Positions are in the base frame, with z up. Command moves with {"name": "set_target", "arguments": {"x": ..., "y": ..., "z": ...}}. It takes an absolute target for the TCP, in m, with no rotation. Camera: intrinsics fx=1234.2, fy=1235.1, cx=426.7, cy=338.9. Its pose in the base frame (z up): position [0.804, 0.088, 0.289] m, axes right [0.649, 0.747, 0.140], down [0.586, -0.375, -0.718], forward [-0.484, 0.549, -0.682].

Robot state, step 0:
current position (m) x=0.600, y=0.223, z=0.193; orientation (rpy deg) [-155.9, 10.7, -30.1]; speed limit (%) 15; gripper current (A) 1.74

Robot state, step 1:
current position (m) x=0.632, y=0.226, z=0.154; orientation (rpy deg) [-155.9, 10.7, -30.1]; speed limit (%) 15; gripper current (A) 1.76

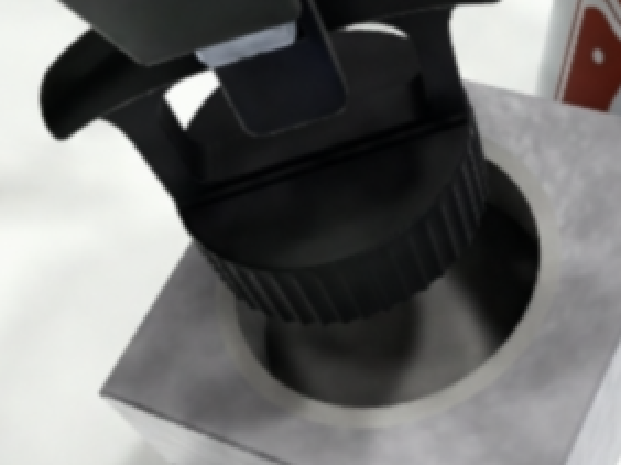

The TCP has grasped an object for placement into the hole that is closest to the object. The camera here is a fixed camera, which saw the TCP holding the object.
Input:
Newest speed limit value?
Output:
15%

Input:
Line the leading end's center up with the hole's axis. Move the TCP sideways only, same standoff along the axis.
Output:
{"name": "set_target", "arguments": {"x": 0.649, "y": 0.222, "z": 0.152}}
